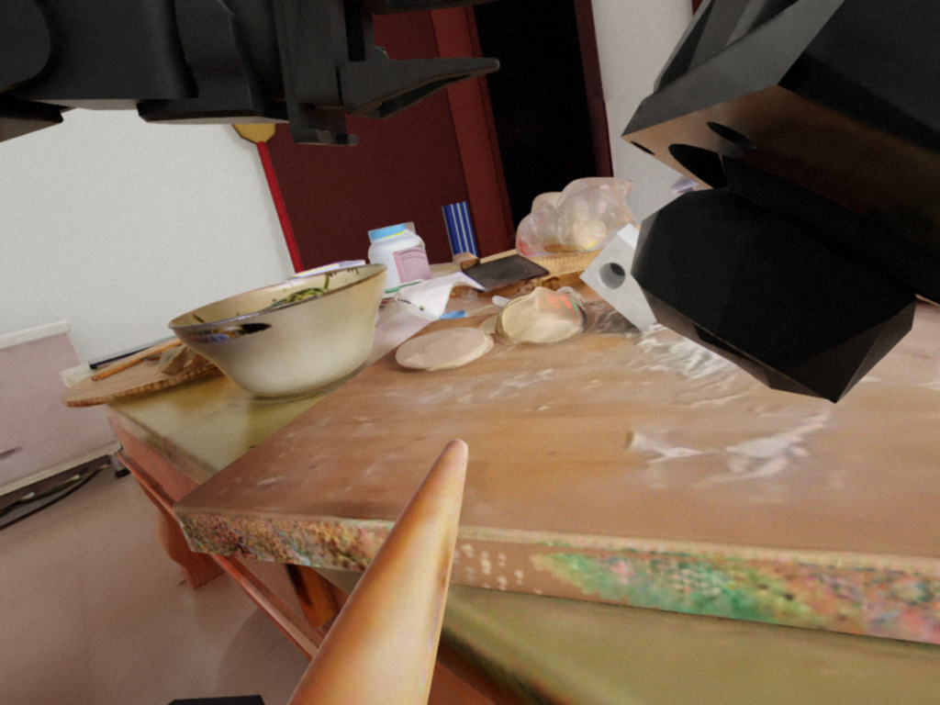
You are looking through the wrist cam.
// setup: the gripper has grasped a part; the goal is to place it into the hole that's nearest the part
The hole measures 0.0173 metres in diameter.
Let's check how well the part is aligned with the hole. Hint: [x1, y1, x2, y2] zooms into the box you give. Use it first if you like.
[130, 90, 660, 620]
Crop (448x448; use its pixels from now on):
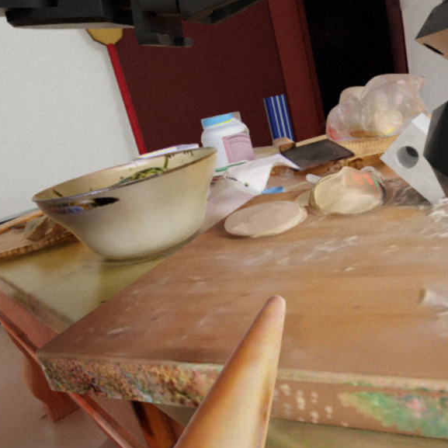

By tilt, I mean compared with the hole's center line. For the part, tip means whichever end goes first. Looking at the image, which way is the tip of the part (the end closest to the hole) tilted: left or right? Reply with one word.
left

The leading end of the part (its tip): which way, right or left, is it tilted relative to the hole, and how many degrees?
Left, 12°

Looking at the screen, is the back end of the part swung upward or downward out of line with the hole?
downward

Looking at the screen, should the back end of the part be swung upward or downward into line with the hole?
upward
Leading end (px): (278, 298)
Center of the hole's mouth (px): (406, 157)
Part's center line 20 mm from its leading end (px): (260, 344)
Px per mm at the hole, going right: 1.3
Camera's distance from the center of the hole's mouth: 33.2 cm
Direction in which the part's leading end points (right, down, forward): [0.24, -0.52, 0.82]

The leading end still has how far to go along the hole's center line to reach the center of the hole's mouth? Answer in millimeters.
Can't tell exactly at this size: probably 193 to 227 mm. A closer look would help.
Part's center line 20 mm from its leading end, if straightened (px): (246, 332)
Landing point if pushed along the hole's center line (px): (407, 157)
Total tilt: 15°
